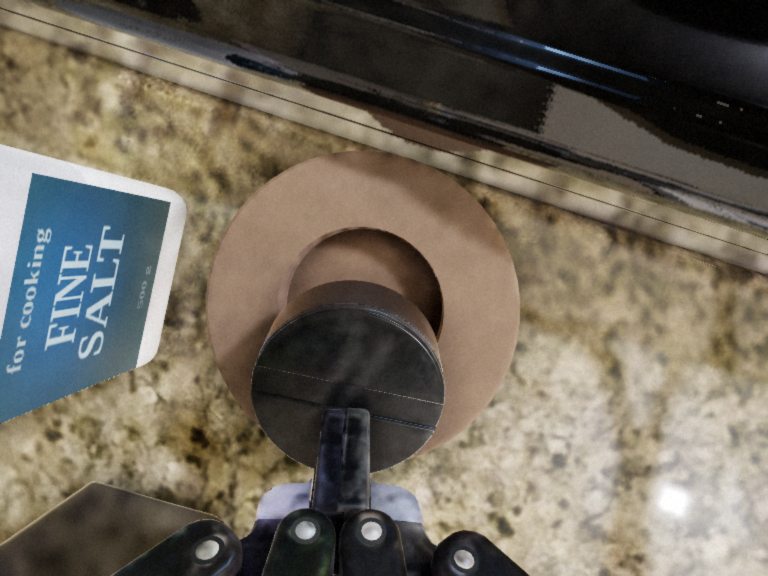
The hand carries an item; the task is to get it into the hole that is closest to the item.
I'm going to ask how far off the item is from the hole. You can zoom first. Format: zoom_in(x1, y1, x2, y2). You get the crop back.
zoom_in(110, 106, 580, 576)
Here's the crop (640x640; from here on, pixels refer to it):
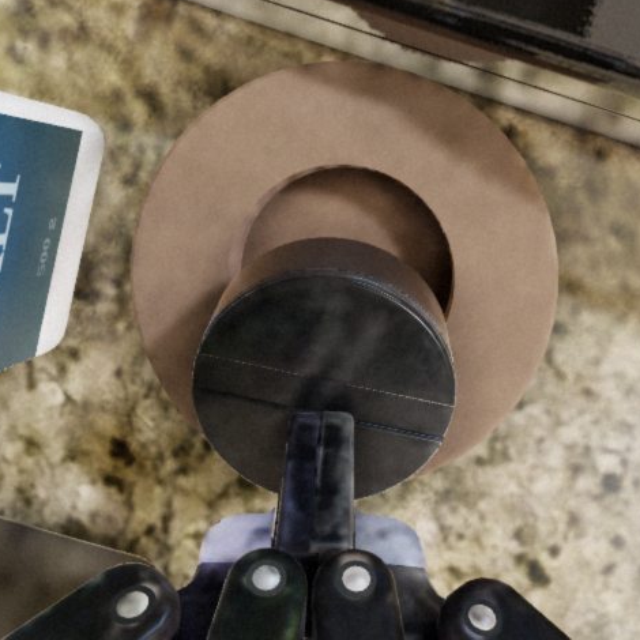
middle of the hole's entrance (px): (339, 279)
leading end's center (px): (329, 346)
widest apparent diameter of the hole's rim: 229 px
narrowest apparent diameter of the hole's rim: 225 px
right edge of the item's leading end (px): (448, 344)
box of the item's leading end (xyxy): [212, 235, 447, 443]
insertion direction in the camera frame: [0.07, -0.06, 1.00]
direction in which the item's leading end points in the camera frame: [0.01, -0.37, 0.93]
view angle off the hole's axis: 9°
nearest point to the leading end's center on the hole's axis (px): (335, 283)
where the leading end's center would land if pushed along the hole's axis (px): (334, 339)
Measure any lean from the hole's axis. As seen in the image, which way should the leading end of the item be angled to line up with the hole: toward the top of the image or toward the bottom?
bottom
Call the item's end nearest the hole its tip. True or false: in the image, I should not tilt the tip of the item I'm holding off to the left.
True
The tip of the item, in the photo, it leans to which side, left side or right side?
left
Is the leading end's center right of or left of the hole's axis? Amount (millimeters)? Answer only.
1 mm left
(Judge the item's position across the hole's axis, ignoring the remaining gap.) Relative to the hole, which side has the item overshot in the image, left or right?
Left
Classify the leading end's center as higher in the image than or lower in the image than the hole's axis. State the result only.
lower
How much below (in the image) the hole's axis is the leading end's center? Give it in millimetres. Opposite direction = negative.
15
